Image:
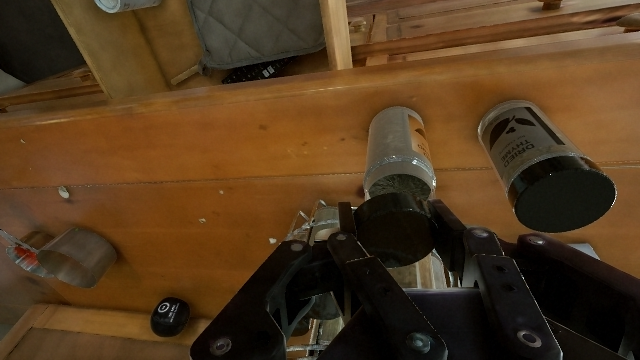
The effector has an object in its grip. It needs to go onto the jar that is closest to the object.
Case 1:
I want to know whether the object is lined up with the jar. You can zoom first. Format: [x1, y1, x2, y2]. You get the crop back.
[330, 130, 480, 280]
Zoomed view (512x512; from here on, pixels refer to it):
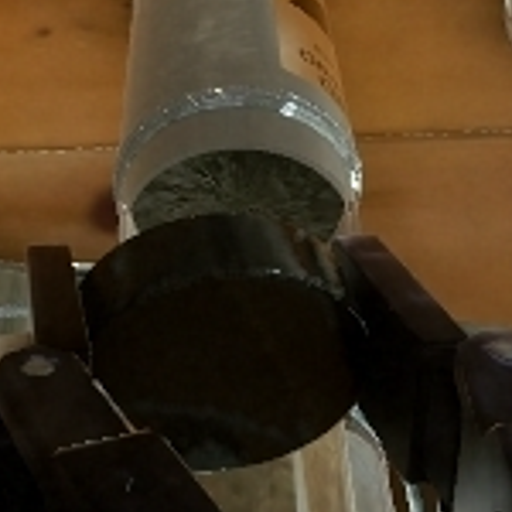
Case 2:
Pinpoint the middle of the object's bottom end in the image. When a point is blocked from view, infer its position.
[206, 320]
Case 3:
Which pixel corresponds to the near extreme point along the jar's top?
[234, 142]
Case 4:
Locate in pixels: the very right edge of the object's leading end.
[349, 304]
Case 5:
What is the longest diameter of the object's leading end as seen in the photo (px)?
285 px
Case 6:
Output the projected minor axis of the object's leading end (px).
198 px
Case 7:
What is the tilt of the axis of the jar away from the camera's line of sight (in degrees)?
40°
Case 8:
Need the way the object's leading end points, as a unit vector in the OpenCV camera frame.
[0.01, -0.59, 0.81]
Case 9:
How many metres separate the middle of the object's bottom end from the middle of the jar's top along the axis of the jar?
0.0188 m
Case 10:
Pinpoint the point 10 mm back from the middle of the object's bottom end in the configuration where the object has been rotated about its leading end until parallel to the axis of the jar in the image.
[206, 367]
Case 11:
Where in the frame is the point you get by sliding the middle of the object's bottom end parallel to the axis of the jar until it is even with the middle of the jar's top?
[205, 243]
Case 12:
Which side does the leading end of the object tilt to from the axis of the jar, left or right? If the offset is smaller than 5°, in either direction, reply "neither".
Left
